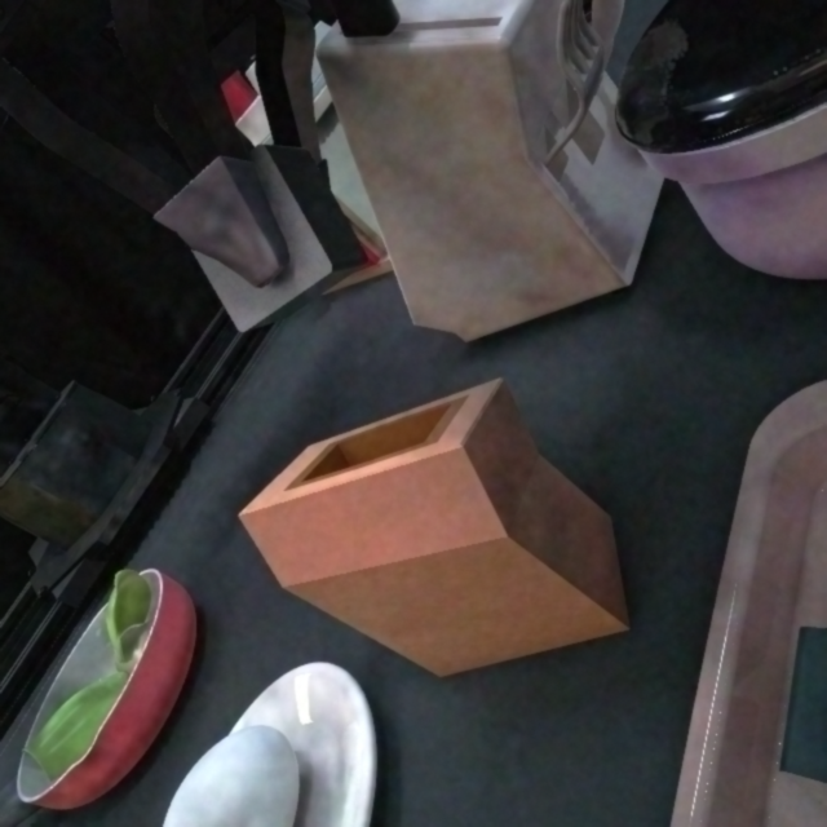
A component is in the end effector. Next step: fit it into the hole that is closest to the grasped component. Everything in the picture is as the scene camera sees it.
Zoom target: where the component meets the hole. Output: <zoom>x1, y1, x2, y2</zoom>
<zoom>200, 270, 530, 600</zoom>
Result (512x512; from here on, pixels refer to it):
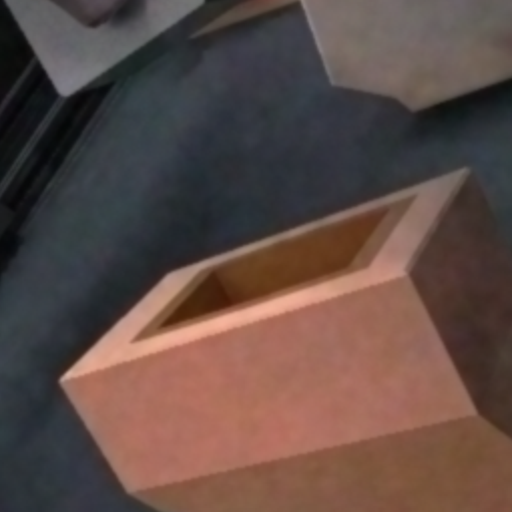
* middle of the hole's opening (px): (273, 268)
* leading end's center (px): (164, 43)
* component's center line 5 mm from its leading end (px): (150, 19)
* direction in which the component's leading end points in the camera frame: [0.49, 0.87, 0.09]
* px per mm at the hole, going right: 6.0
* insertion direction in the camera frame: [0.44, 0.86, 0.25]
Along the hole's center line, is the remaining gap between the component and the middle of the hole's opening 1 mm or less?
no
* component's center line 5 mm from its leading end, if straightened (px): (150, 18)
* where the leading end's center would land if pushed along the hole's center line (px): (264, 231)
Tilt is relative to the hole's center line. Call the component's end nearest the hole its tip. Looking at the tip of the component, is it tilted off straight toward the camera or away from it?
Toward
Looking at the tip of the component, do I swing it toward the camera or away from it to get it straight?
Away
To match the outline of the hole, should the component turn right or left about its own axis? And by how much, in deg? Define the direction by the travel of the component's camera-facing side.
left, 1°
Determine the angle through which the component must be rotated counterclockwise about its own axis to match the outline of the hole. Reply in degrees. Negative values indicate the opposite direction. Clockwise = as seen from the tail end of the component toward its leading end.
-1
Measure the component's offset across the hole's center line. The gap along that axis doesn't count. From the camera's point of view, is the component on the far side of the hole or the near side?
The far side
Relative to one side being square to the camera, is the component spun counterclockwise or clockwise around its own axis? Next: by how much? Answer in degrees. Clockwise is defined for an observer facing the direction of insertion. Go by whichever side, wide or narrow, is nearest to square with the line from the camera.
clockwise, 32°
